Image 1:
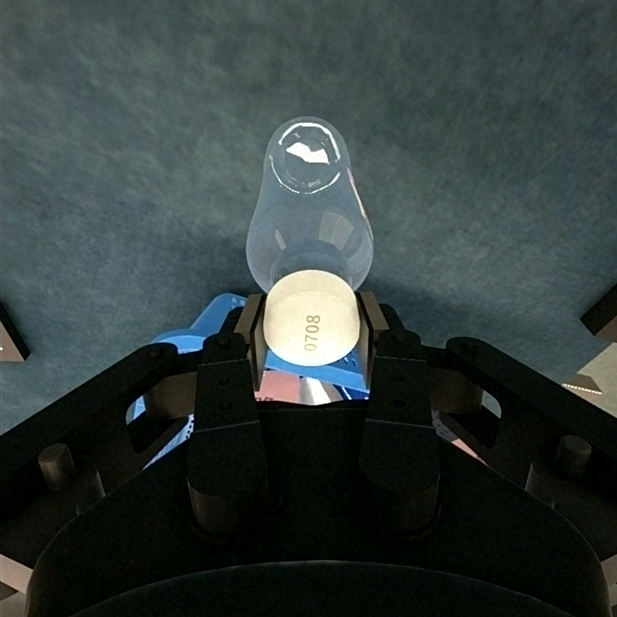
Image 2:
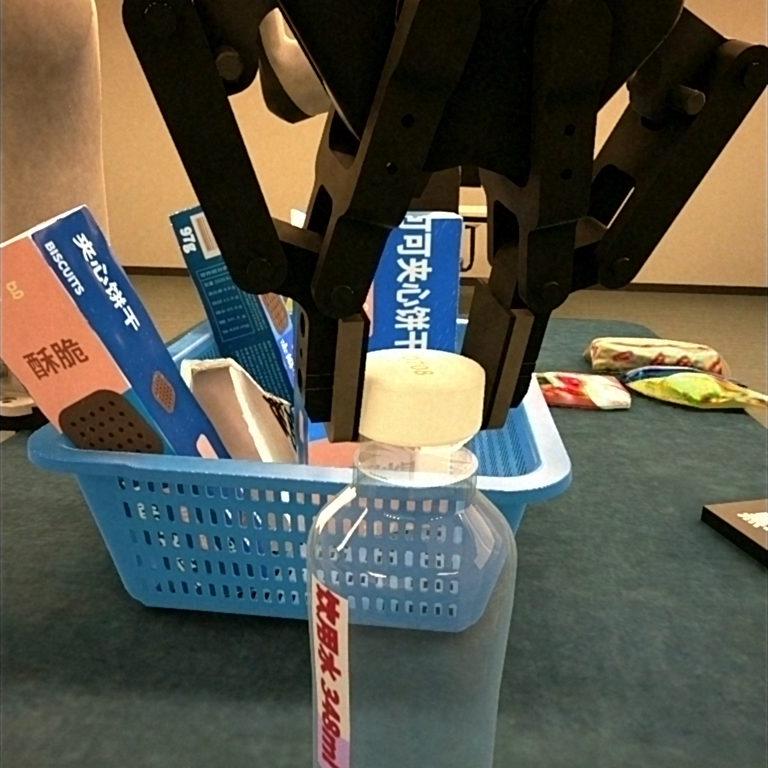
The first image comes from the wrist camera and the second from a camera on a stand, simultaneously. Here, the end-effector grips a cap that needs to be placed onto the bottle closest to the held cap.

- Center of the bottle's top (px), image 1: (311, 298)
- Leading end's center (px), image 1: (311, 306)
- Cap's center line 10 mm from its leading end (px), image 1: (311, 322)
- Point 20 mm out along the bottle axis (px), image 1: (312, 332)
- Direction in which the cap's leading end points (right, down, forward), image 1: [-0.01, -0.62, 0.78]
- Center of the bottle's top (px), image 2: (416, 431)
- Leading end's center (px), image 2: (414, 423)
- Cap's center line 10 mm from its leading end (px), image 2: (416, 388)
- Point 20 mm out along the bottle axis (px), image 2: (419, 360)
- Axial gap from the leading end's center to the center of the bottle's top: 1.6 mm
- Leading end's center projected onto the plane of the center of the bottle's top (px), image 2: (414, 428)
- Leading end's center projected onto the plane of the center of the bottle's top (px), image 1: (311, 303)

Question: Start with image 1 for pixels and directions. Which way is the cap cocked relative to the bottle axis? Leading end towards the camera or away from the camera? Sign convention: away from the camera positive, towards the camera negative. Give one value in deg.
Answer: 0

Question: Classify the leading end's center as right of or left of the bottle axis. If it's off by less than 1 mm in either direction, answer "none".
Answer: none

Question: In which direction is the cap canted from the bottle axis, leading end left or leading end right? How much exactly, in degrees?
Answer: 0 degrees

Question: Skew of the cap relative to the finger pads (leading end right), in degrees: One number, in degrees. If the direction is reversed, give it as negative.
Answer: 0

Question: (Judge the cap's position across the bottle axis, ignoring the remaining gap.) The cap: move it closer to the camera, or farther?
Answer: Closer

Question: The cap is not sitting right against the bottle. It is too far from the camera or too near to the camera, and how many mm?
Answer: Too far from the camera, by 2.4 mm.
